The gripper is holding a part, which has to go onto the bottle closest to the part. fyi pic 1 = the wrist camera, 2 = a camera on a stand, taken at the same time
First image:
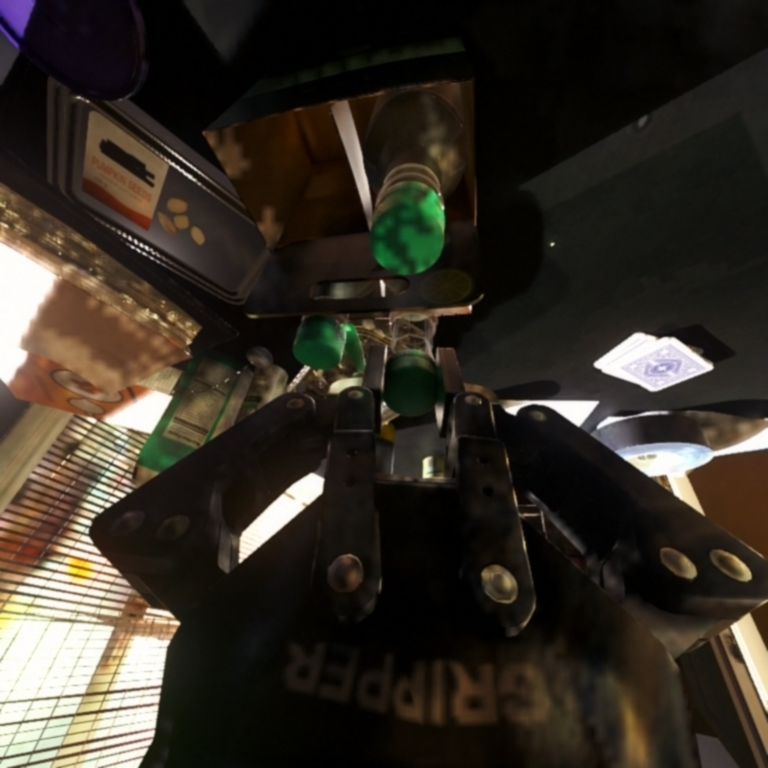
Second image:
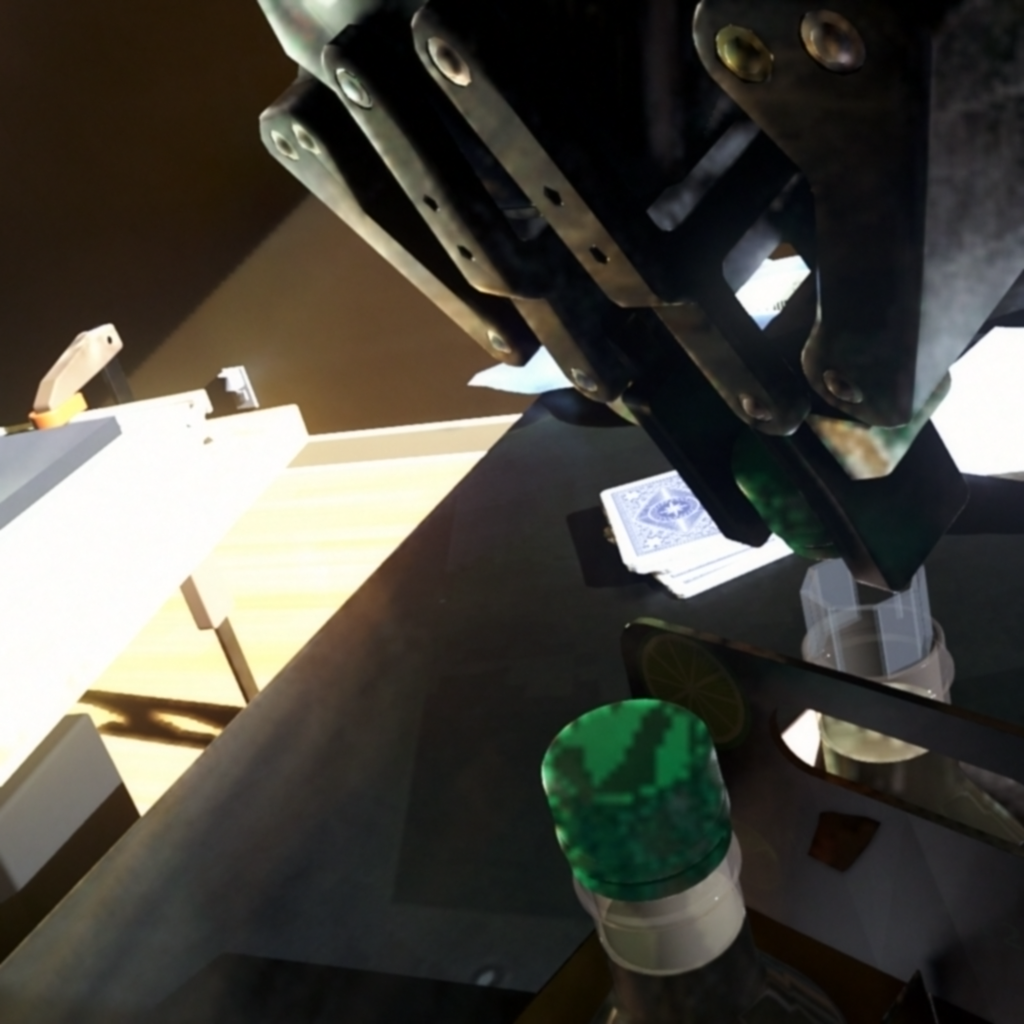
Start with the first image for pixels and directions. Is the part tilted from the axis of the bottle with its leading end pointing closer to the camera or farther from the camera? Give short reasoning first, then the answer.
If it were straight, the part would be seen about 54° from end-on
It's seen about 29° from end-on
Its rear end leans 54 - 29 = 25° closer to the camera, so its leading end points farther from the camera
Final answer: farther
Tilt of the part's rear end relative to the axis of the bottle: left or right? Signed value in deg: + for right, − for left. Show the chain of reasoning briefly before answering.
Leading end at (410, 373)
10 mm back along its center line: (410, 384)
If it were straight, that would be at (409, 391)
The difference has a component of 0.8 px right
At about 2.26 px/mm, that's 0.8 / 2.26 = 0.4 mm
Its rear end leans asin(0.4 / 10) = 2° that way, so its leading end points left
Final answer: +2
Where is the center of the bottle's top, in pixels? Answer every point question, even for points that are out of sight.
(411, 348)
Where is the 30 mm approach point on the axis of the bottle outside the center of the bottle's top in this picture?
(407, 400)
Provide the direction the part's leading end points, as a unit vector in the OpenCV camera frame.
[0.06, -0.51, 0.86]
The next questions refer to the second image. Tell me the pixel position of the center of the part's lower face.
(848, 499)
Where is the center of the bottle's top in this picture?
(862, 578)
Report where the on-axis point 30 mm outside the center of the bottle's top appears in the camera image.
(836, 418)
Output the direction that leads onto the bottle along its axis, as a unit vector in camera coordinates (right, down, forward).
[0.26, 0.88, 0.41]
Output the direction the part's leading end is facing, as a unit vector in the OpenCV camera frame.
[0.59, 0.61, 0.52]
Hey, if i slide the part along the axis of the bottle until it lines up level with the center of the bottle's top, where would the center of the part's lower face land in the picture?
(860, 578)
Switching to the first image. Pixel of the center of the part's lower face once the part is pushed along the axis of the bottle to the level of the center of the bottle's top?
(411, 348)
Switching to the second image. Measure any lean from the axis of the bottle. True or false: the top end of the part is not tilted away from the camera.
True
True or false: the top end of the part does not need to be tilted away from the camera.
False
